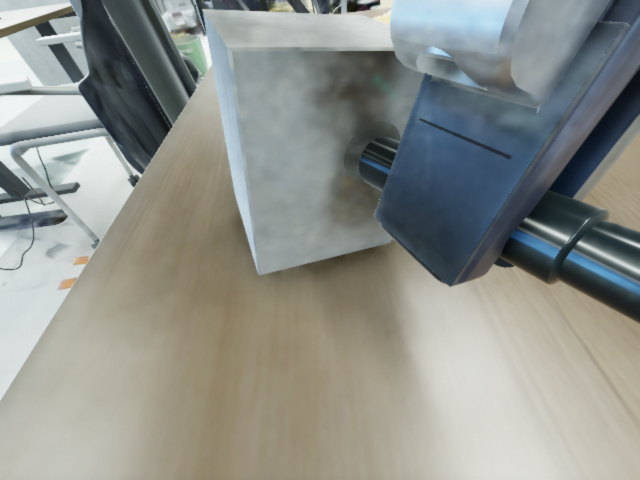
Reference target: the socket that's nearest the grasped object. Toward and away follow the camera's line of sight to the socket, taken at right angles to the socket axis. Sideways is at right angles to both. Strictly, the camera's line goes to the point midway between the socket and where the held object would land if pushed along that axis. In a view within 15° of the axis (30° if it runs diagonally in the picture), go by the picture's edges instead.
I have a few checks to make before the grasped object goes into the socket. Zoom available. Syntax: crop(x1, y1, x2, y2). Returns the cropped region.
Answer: crop(280, 90, 410, 220)
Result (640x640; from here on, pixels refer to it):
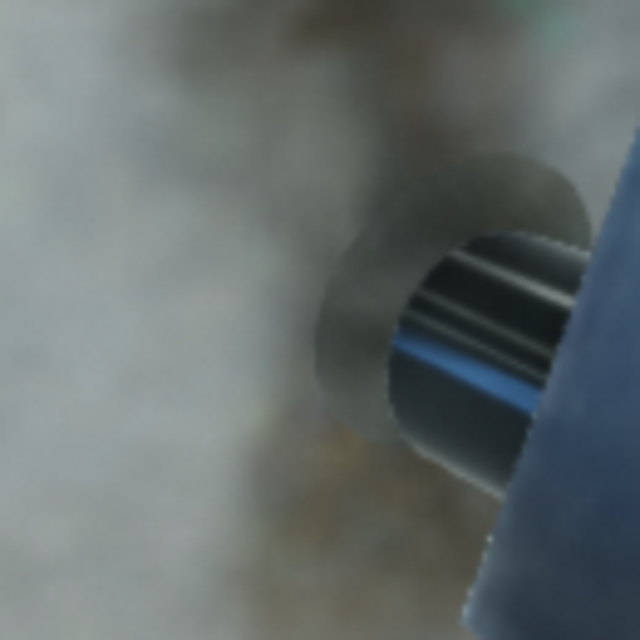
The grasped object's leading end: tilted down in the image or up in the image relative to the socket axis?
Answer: down
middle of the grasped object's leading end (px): [479, 349]
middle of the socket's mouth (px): [455, 310]
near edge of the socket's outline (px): [367, 222]
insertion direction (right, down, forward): [-0.36, -0.67, 0.64]
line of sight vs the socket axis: 42.4°
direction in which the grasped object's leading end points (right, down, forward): [-0.47, -0.48, 0.74]
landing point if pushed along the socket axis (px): [447, 318]
